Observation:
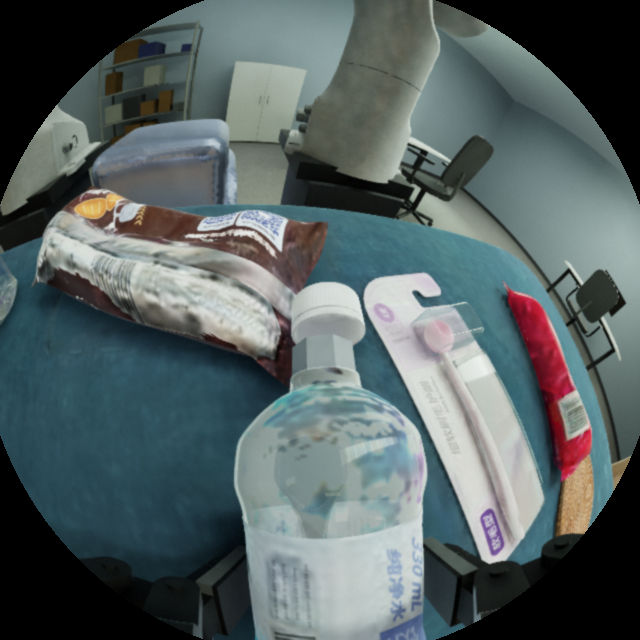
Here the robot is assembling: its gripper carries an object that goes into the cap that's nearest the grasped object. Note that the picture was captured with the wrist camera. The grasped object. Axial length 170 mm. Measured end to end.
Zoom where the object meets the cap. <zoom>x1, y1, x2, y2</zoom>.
<zoom>220, 300, 510, 590</zoom>
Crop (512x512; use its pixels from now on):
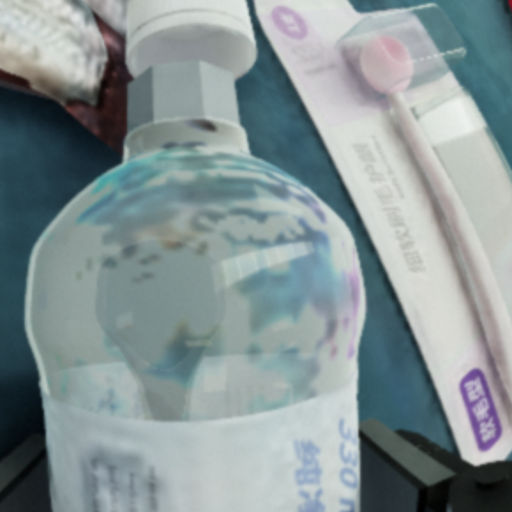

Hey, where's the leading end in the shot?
[182, 89]

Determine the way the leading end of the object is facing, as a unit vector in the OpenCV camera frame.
[-0.05, -0.81, 0.59]

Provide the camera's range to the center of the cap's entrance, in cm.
9.5 cm

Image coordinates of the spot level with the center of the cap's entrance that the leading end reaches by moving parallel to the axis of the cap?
[180, 67]

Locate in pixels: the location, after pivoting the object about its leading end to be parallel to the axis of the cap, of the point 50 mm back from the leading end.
[199, 319]

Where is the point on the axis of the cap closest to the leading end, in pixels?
[194, 84]

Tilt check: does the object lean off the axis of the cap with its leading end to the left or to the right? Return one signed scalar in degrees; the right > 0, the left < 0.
1

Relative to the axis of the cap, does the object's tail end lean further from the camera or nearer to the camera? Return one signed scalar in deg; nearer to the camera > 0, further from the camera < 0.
1
